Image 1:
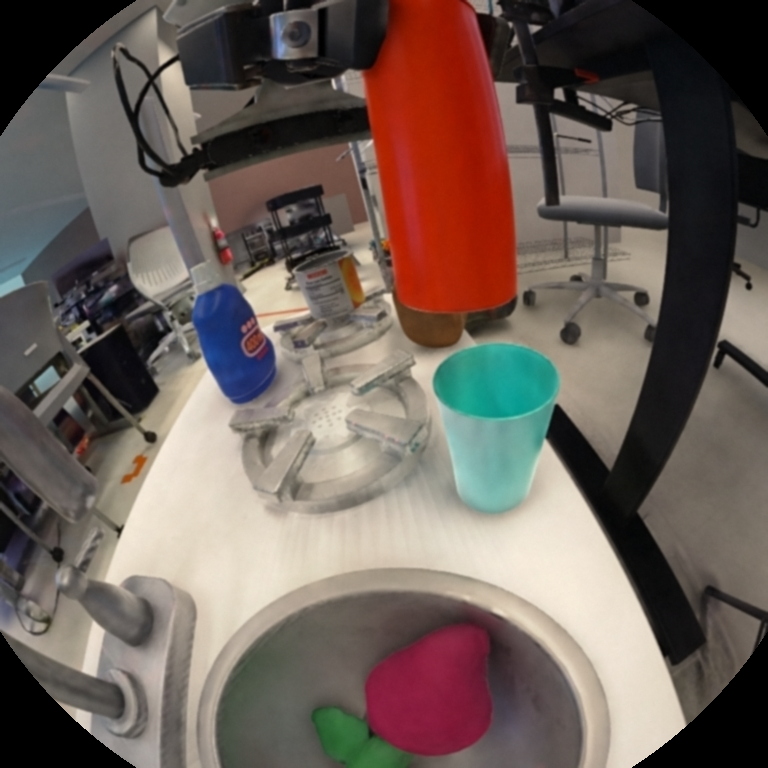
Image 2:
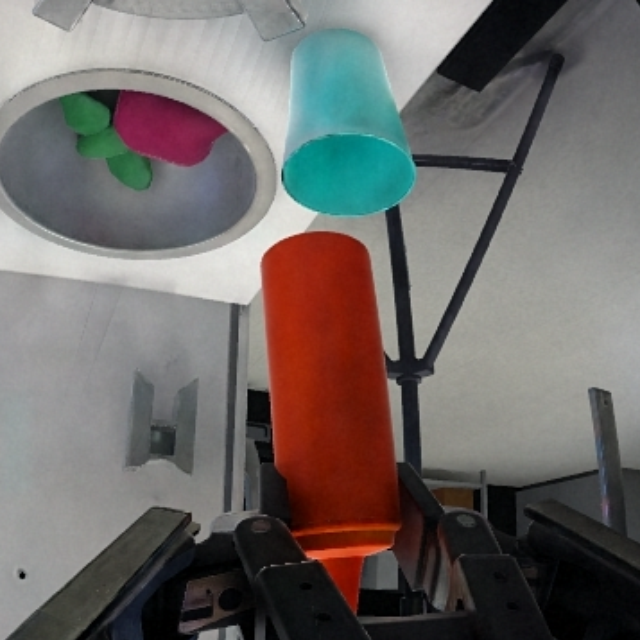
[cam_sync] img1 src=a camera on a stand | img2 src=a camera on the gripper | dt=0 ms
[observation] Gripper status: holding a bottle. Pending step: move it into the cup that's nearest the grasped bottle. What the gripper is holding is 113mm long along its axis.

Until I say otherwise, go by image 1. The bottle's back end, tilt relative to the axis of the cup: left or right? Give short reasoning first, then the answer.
Leading end at (457, 293)
50 mm back along its center line: (436, 123)
If it were straight, that would be at (426, 122)
The difference has a component of 9.5 px right
At about 3.8 px/mm, that's 9.5 / 3.8 = 2.5 mm
Its back end leans asin(2.5 / 50) = 3° that way, so its leading end points left
So: Right
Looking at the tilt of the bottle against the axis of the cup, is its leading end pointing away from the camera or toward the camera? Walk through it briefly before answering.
If it were straight, the bottle would be seen about 70° from end-on
It's seen about 73° from end-on
Its back end leans 73 - 70 = 3° away from the camera, so its leading end points toward the camera
So: Toward
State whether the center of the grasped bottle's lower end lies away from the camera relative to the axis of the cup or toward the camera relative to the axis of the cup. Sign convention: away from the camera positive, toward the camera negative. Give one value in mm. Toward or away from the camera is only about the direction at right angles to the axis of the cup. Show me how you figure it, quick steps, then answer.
Image 1: leading end at (457, 293), cup at (496, 375)
Image 2: leading end at (314, 260), cup at (349, 178)
Let g be the gap along the axis, d the offset away from image 1's camera, and s the offset to the right in image 1
s ≈ -10.8 mm
In image 1 it looks 24.4 mm out along the axis: 0.81 g + 0.58 d + 0.03 s = 24.4
In image 2 it looks 25.8 mm out along the axis: 0.77 g - 0.41 d + 0.48 s = 25.8
Solving: g = 36.1 mm, d = -7.8 mm
So: -7.8
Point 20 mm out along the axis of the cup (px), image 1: (494, 326)
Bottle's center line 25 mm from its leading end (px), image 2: (322, 329)
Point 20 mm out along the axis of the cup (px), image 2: (352, 223)
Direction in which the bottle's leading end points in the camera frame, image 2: [-0.03, -0.96, 0.27]
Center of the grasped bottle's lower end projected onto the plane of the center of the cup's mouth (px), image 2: (312, 175)
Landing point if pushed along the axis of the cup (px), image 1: (467, 389)
